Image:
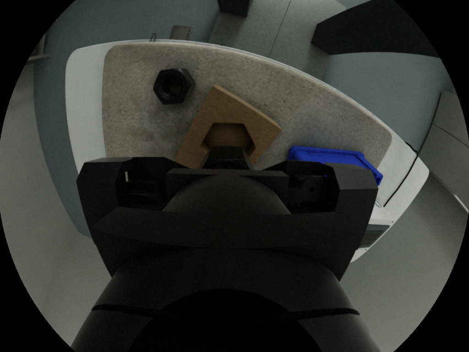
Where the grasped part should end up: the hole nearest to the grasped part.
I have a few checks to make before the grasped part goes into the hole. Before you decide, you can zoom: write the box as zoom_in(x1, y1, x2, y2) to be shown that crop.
zoom_in(170, 100, 270, 200)
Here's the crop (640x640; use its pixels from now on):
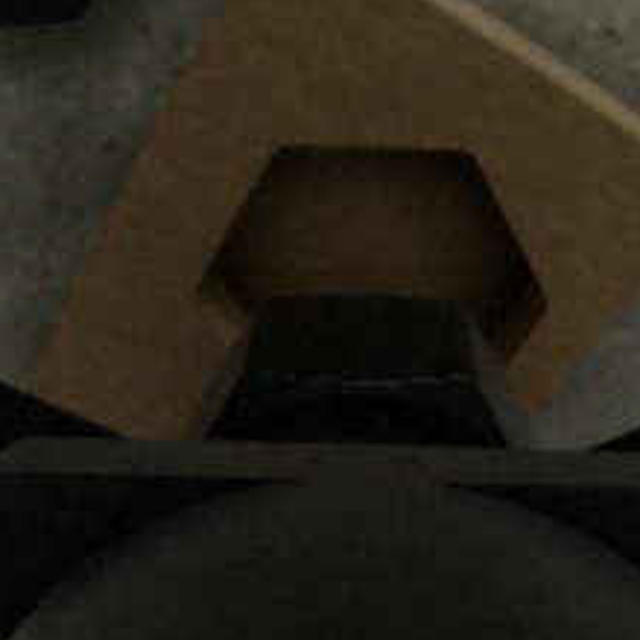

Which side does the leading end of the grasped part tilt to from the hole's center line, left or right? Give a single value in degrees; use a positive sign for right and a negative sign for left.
-1.4

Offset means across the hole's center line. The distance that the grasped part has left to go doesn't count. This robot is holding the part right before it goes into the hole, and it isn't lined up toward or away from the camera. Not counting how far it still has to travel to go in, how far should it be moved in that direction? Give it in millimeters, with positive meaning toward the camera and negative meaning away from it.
+15 mm

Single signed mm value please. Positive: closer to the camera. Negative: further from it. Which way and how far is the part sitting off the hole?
-15

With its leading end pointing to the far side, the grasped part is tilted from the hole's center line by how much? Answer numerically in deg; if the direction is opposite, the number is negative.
-1.1

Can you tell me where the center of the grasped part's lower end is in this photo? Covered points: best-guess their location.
(359,437)

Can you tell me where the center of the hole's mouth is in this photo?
(370,299)

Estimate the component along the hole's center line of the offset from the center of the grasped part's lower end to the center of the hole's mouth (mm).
22 mm

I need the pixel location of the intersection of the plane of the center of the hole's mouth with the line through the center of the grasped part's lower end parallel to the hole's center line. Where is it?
(365,375)

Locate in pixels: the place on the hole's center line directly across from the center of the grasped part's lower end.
(364,354)

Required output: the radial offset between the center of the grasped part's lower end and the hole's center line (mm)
16 mm
